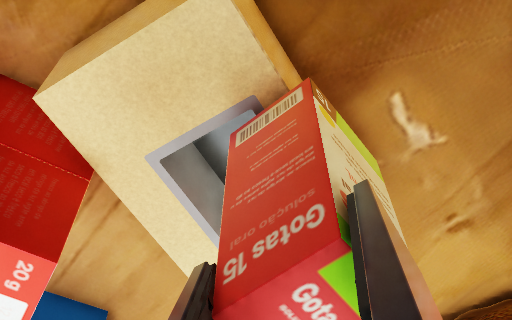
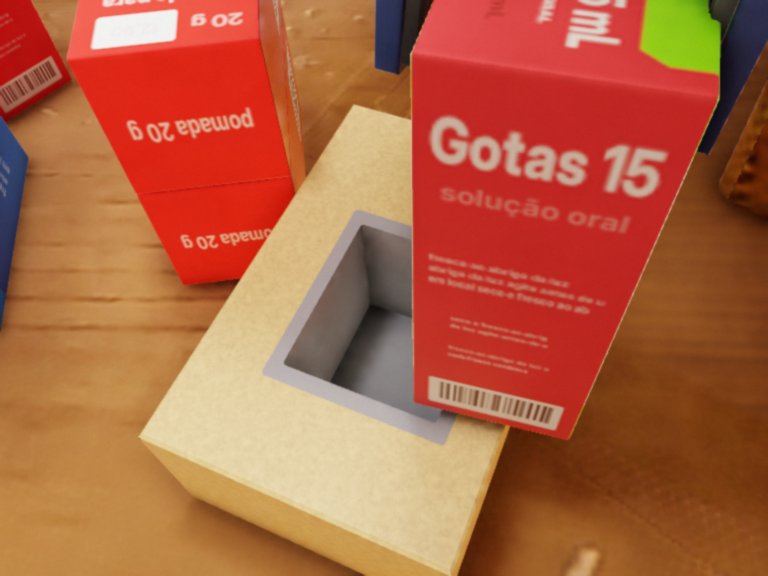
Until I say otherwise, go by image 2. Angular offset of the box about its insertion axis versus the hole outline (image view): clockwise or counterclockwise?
counterclockwise
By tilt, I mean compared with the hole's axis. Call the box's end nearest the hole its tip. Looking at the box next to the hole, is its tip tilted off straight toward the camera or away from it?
Its tip is tilted off toward the camera.
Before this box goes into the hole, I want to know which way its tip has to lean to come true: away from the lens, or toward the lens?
Away from the lens
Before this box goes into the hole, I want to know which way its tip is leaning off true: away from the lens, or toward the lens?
Toward the lens
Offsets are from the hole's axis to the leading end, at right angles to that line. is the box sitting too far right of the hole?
yes
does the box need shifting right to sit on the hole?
no
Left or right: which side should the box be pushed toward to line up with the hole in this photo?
left
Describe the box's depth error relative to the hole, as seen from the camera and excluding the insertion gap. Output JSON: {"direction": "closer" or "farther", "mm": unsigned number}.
{"direction": "closer", "mm": 7}
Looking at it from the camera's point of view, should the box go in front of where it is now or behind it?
behind
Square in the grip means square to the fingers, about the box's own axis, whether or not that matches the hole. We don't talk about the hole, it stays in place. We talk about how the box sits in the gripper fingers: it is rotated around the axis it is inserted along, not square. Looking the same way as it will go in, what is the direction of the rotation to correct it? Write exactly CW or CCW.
CW
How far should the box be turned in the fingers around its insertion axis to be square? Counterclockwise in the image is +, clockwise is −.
-7°
